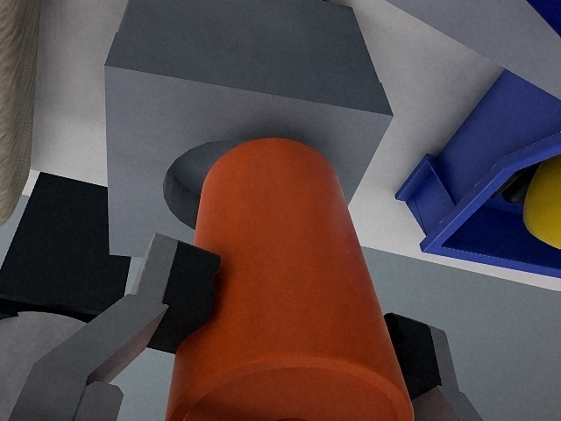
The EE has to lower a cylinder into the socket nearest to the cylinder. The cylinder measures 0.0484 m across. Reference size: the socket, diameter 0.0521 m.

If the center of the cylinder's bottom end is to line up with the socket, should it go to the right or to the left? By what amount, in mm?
left, 13.6 mm

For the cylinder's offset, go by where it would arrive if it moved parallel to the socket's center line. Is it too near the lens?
Yes

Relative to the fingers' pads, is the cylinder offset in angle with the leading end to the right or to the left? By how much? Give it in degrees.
0°

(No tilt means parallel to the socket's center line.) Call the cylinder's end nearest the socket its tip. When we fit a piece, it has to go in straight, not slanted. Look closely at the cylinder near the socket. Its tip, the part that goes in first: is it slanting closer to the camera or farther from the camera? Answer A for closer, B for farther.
B

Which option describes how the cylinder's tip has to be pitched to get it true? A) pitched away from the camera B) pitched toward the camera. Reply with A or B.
B
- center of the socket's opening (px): [233, 193]
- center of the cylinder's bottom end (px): [271, 201]
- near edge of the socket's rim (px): [230, 139]
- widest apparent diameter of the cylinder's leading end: 140 px
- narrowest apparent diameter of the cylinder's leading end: 118 px
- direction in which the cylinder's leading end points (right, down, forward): [-0.06, -0.55, 0.84]
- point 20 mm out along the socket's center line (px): [233, 234]
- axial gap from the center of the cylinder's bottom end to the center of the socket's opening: 13.6 mm
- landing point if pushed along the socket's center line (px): [269, 174]
